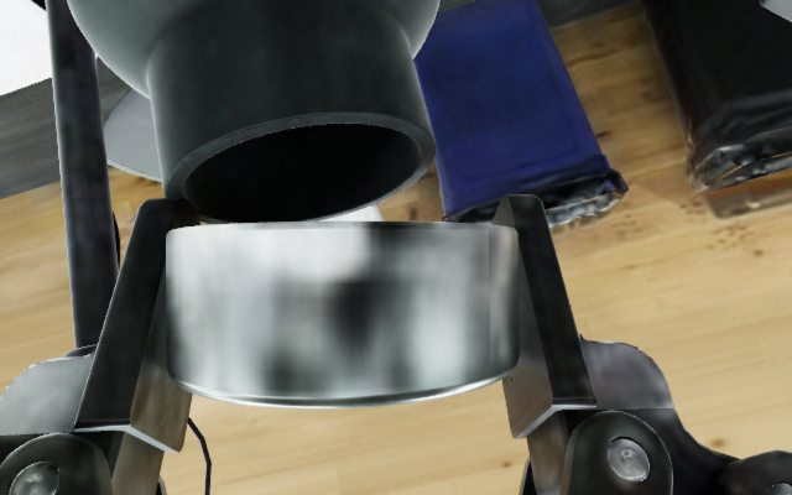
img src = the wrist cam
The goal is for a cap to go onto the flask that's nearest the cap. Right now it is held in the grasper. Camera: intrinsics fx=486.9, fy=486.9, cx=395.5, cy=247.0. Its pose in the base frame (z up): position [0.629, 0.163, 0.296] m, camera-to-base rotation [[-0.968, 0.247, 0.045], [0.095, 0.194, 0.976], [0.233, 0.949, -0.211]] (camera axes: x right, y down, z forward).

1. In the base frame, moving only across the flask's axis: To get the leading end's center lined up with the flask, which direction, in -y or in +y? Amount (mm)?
+y, 3 mm
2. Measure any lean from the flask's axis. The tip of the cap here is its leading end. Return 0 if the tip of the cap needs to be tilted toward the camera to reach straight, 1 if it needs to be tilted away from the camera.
1
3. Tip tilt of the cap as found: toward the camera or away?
As found, the tip is tilted 13° toward the camera.
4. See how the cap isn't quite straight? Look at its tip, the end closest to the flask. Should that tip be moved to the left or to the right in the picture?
Left
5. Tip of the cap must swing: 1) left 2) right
1
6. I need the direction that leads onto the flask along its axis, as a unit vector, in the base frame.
[0.00, 0.00, -1.00]
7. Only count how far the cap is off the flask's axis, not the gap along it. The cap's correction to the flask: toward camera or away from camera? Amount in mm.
Away from camera, 4 mm.
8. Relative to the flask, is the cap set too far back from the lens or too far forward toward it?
Too far forward toward the lens, 4 mm.
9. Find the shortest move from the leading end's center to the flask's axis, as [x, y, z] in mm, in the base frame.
[5.6, 3.3, 0.0]
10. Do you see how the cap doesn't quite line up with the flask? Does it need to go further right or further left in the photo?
It needs to go further left.
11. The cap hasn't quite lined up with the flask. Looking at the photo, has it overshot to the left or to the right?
It has overshot to the right.
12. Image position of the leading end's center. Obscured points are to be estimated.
[348, 232]
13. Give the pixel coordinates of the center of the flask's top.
[308, 183]
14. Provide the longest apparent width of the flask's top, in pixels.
278 px
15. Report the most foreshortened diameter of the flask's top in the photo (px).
106 px
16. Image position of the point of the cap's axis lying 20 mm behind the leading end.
[349, 348]
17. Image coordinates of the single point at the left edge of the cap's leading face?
[175, 233]
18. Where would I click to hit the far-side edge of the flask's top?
[319, 221]
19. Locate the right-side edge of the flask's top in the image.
[436, 158]
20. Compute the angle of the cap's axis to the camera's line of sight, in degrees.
87 degrees
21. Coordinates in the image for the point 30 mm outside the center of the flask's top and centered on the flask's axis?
[342, 345]
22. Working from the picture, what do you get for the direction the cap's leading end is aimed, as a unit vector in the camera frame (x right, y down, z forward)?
[-0.01, -1.00, 0.02]
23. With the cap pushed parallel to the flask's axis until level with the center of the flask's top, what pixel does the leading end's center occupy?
[333, 169]
